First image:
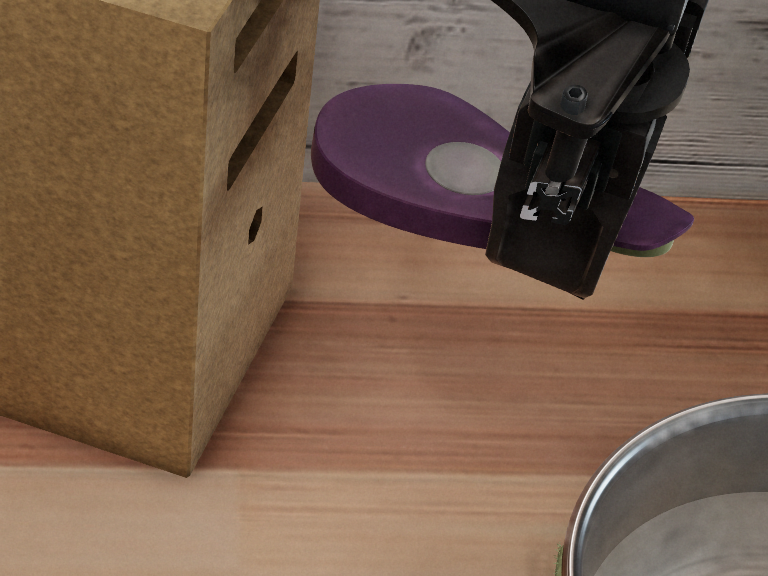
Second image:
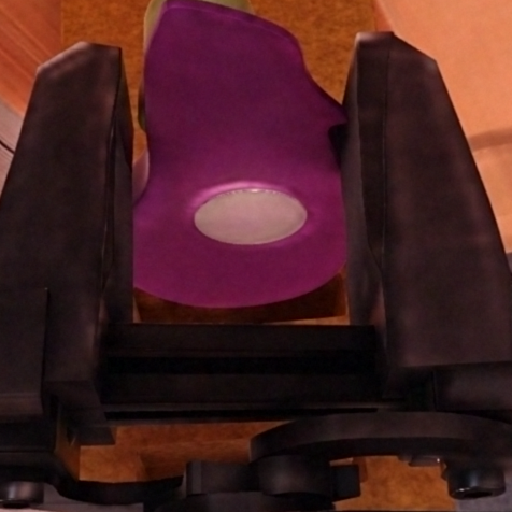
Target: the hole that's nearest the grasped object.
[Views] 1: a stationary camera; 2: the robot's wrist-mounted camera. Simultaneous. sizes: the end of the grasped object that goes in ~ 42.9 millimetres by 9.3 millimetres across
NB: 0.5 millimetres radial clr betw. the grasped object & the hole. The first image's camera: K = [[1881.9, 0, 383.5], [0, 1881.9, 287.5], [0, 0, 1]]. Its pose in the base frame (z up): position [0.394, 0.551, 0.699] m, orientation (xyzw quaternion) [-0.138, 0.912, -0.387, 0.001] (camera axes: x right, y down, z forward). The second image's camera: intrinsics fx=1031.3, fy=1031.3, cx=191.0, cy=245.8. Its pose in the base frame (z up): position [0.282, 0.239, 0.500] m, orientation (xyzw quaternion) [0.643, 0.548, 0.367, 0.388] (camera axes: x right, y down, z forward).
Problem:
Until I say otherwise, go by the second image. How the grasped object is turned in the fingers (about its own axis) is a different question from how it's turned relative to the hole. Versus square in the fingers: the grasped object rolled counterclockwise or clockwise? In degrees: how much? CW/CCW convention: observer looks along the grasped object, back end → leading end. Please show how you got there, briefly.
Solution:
Across its leading end, its midline runs from (193, 289) to (272, 286)
Square in the fingers, that would run from (193, 289) to (272, 286)
So it's rolled about 0°
So: 0°
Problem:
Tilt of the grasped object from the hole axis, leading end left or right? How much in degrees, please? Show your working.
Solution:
Leading end at (232, 287)
50 mm back along its center line: (219, 153)
If it were straight, that would be at (224, 157)
The difference has a component of 4.4 px left
At about 6.69 px/mm, that's 4.4 / 6.69 = 0.7 mm
Its back end leans asin(0.7 / 50) = 1° that way, so its leading end points right
So: 1° right
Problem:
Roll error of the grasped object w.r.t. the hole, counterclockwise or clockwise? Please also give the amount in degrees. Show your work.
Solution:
Across its leading end, its midline runs from (193, 289) to (272, 286)
Matched to the hole, that would run from (193, 291) to (272, 284)
So it's rolled about 2° clockwise
So: 2° clockwise
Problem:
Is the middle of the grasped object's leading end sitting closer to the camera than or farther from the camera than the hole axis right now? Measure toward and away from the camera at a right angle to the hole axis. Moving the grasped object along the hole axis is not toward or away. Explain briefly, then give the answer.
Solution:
The second image: leading end at (232, 287), hole at (237, 301)
The first image: leading end at (316, 125), hole at (263, 119)
Let g be the gap along the axis, d the offset away from the second image's camera, and s the offset to the right in the second image
s ≈ -0.8 mm
In the second image it looks 2.7 mm out along the axis: 0.38 g + 0.93 d = 2.7
In the first image it looks 12.1 mm out along the axis: 0.97 g + 0.16 d - 0.18 s = 12.1
Solving: g = 12.7 mm, d = -2.3 mm
So: closer
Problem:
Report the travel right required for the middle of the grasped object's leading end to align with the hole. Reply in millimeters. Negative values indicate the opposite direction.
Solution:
0.8
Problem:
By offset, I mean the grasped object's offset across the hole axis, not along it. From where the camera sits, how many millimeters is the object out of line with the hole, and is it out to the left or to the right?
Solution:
0.8 mm, to the left
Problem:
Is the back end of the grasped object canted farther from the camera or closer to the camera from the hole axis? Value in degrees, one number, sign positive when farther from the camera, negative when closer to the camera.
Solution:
1
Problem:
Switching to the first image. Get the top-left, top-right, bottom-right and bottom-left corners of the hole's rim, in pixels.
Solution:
(298, 47), (295, 82), (226, 194), (228, 160)
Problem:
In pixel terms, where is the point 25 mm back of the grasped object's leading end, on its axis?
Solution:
(420, 156)
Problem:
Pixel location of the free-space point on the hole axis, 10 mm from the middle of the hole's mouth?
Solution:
(303, 131)
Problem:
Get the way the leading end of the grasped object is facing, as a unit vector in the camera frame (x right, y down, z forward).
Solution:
[-0.95, -0.30, 0.14]
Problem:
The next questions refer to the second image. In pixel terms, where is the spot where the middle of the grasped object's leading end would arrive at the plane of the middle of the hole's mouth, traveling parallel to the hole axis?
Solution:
(234, 312)
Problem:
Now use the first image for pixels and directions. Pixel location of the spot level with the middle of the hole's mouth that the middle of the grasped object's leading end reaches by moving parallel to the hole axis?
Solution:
(265, 109)
